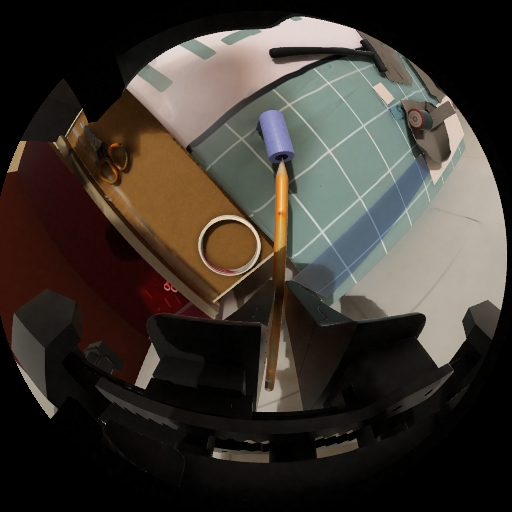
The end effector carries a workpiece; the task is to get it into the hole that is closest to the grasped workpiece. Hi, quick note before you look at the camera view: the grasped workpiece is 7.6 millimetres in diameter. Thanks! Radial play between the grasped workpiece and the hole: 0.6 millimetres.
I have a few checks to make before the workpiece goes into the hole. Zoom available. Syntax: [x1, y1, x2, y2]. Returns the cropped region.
[250, 120, 350, 220]
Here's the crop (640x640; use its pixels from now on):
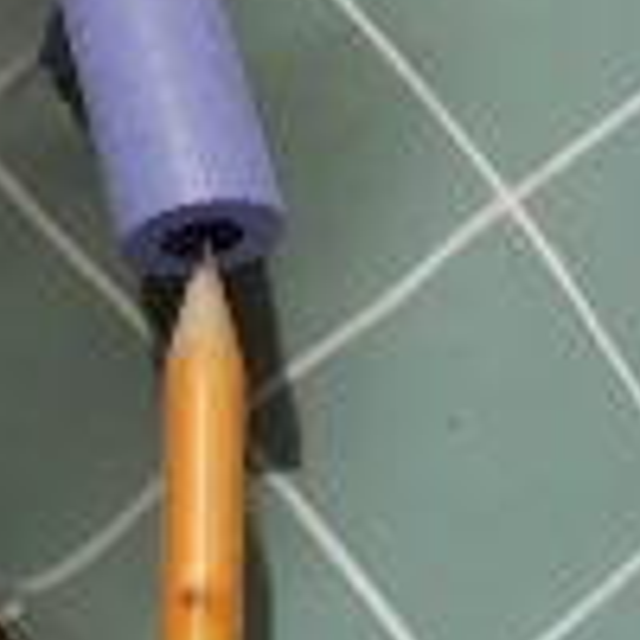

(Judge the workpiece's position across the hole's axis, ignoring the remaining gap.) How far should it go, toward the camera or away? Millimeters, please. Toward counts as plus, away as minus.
-3.4 mm

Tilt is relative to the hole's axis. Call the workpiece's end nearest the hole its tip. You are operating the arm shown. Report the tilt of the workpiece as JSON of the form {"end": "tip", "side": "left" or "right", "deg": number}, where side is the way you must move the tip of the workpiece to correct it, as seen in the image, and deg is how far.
{"end": "tip", "side": "left", "deg": 12}

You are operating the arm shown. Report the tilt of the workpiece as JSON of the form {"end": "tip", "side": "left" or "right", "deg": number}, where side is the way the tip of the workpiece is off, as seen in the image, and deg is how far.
{"end": "tip", "side": "right", "deg": 12}
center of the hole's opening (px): (203, 240)
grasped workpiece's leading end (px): (204, 238)
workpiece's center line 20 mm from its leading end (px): (203, 424)
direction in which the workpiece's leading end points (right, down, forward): [0.04, -1.00, -0.09]
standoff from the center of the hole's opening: 1.6 mm
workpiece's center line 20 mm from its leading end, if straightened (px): (247, 421)
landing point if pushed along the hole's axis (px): (201, 225)
